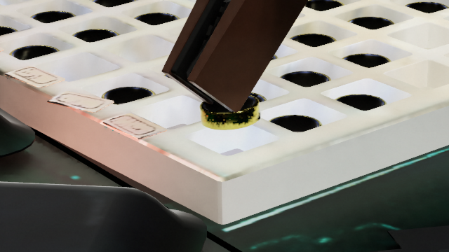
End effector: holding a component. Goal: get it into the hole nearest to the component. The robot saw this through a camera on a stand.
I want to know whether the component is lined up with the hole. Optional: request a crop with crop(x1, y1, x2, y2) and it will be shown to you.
crop(150, 70, 300, 220)
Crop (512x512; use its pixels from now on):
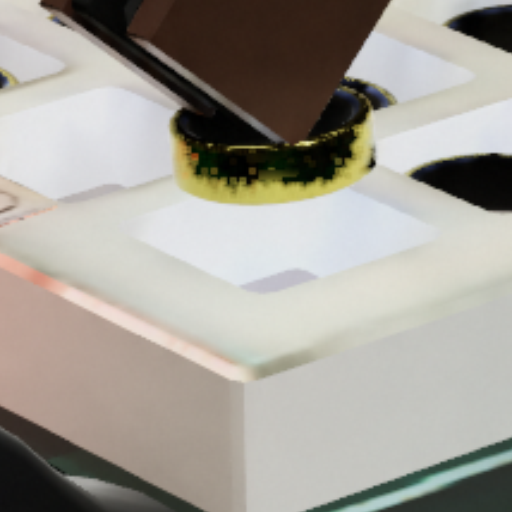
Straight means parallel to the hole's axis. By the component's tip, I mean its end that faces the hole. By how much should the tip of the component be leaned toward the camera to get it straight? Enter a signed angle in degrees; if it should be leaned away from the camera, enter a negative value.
-2°
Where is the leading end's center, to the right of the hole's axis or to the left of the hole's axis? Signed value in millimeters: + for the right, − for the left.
-0.3
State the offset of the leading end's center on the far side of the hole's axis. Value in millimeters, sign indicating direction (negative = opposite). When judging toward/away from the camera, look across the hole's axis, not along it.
+0.1
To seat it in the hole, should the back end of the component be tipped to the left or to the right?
right
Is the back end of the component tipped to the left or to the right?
left
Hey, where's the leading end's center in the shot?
(275,172)
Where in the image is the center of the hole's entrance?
(279,230)
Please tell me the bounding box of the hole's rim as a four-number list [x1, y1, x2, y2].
[112, 167, 447, 295]
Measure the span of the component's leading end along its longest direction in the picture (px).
205 px
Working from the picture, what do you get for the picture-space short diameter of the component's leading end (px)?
68 px
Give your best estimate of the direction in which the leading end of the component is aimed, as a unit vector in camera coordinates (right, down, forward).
[0.09, 0.94, 0.33]
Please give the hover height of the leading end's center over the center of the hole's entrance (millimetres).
7.1 mm
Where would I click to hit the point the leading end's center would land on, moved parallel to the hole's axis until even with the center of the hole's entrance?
(276,229)
